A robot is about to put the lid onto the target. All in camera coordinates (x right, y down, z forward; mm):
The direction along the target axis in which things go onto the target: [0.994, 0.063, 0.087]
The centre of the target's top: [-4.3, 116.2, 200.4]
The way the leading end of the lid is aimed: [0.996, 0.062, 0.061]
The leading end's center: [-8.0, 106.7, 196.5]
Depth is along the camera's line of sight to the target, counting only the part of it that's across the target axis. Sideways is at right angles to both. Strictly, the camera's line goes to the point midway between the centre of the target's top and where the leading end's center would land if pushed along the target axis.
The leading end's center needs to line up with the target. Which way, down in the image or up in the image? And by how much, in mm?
Down, 6.3 mm
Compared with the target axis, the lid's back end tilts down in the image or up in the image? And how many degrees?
Up, 0.6°
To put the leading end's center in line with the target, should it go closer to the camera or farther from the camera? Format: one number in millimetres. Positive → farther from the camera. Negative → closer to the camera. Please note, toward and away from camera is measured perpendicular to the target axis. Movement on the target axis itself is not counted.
7.6
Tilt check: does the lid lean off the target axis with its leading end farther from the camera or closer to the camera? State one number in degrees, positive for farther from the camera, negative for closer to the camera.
-1.3
